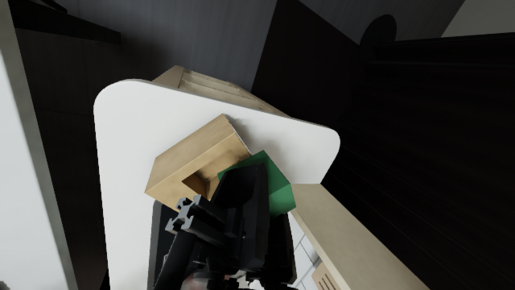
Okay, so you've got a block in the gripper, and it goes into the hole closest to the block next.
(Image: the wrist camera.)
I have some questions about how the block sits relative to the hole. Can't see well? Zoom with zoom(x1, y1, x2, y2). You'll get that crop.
zoom(160, 90, 330, 260)
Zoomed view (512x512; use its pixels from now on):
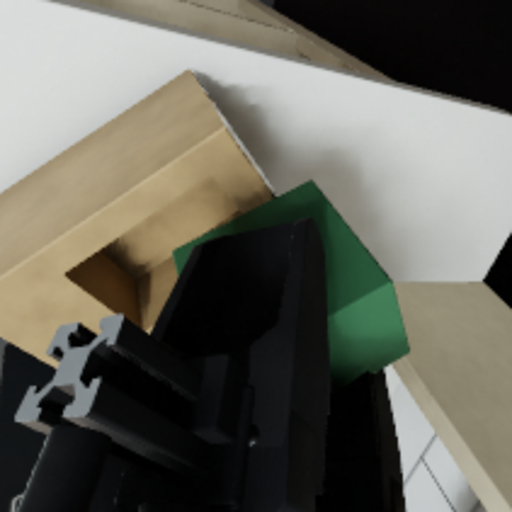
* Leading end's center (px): [260, 247]
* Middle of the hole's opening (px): [174, 259]
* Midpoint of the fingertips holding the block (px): [290, 288]
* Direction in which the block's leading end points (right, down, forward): [-0.37, -0.48, 0.80]
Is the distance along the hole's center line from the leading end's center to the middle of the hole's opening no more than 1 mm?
No
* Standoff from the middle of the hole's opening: 10.4 mm
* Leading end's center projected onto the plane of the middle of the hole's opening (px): [248, 224]
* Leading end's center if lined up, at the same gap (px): [180, 285]
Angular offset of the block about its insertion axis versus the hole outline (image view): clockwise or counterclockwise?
clockwise
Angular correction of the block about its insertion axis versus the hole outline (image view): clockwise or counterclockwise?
counterclockwise
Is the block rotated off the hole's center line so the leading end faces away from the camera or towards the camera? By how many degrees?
Towards, 1°
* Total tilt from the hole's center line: 1°
